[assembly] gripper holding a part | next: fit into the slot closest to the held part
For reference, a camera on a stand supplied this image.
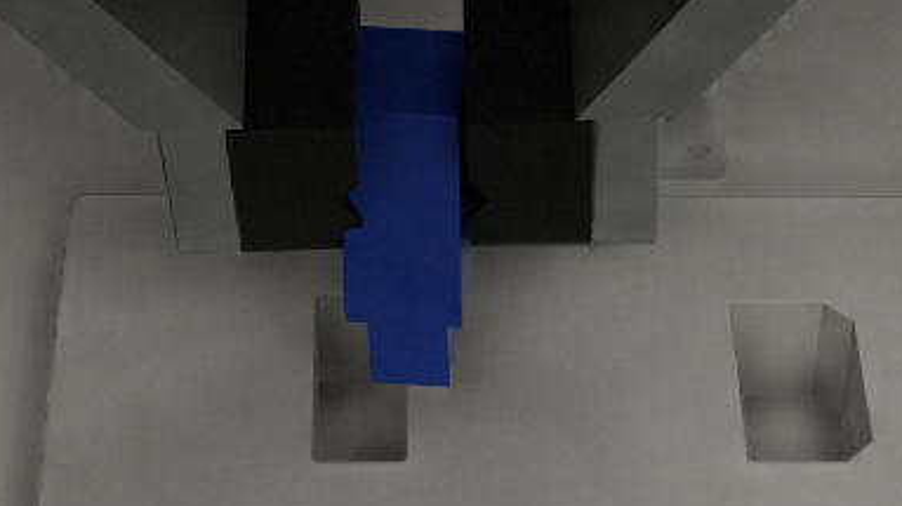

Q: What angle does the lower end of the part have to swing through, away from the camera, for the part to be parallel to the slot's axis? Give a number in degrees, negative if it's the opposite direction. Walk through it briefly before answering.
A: If it were straight, the part would be seen about 48° from end-on
It's seen about 43° from end-on
Its tail end leans 48 - 43 = 5° closer to the camera, so its lower end points farther from the camera
Answer: -5
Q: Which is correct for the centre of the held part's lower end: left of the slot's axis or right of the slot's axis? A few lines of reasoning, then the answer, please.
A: Lower end at (423, 304), slot at (360, 374)
Gap along the axis ≈ 7.5 mm
Pushed straight in, it lands at (423, 371)
Its miss has a component of 63.3 px right
Scale that way ≈ 11.98 px/mm
Offset = 63.3 / 11.98 = 5.3 mm
Answer: Right
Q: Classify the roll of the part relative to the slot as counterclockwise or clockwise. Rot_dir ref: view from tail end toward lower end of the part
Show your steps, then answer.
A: Across its lower end, its midline runs from (385, 301) to (461, 306)
Matched to the slot, that would run from (385, 305) to (461, 302)
So it's rolled about 7° clockwise
Answer: Clockwise
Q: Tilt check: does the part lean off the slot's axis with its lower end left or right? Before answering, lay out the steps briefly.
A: Lower end at (423, 304)
20 mm back along its center line: (412, 128)
If it were straight, that would be at (424, 111)
The difference has a component of 11.9 px left
At about 12.93 px/mm, that's 11.9 / 12.93 = 0.9 mm
Its tail end leans asin(0.9 / 20) = 3° that way, so its lower end points right
Answer: Right
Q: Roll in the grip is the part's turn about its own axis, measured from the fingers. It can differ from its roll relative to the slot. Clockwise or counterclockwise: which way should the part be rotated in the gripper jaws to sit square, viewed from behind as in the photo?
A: Counterclockwise
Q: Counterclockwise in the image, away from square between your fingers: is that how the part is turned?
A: No
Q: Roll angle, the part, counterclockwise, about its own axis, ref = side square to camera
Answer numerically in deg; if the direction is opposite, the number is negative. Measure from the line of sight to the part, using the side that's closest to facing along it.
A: -9
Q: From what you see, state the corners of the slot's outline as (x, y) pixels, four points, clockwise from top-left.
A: (315, 293), (406, 293), (407, 460), (311, 461)
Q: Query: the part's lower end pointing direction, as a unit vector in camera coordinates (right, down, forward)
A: [-0.01, 0.65, 0.76]
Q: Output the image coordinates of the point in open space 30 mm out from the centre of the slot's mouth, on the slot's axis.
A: (355, 89)
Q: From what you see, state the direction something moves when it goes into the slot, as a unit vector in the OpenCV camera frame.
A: [-0.05, 0.72, 0.69]
